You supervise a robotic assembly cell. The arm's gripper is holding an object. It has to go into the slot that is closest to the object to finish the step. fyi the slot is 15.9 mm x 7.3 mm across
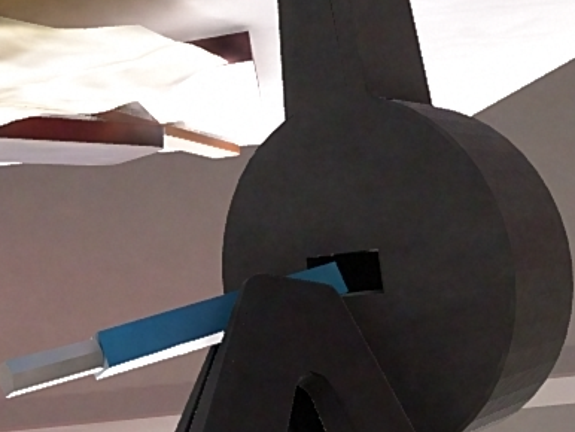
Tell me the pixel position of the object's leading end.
[323, 288]

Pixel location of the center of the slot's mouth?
[343, 274]

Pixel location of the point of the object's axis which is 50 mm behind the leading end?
[20, 378]

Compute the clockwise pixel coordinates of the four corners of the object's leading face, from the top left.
[295, 288], [342, 259], [354, 289], [307, 315]

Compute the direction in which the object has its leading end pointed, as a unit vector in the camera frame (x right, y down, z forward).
[0.80, -0.10, 0.60]

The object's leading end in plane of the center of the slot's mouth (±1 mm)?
no

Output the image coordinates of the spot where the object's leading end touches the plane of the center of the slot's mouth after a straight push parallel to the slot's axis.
[360, 283]

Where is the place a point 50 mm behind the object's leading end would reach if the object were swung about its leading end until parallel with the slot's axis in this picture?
[47, 325]

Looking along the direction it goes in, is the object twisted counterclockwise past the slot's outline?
Yes.

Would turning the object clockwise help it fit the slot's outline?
Yes.

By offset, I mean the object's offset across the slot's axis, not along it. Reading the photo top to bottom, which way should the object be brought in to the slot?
Toward the top

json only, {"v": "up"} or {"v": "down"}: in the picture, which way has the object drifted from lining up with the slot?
{"v": "down"}

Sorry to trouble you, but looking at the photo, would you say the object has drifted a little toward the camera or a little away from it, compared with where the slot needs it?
toward

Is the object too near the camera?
Yes

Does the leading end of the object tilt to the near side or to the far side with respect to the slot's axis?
near side

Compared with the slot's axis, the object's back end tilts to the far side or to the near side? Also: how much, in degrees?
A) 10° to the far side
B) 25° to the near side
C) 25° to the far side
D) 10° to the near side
A

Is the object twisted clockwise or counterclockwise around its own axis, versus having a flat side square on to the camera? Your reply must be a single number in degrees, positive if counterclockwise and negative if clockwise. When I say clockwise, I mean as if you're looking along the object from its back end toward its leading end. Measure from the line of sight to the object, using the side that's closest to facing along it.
9

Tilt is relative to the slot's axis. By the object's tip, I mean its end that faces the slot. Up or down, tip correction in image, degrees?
Down 7°
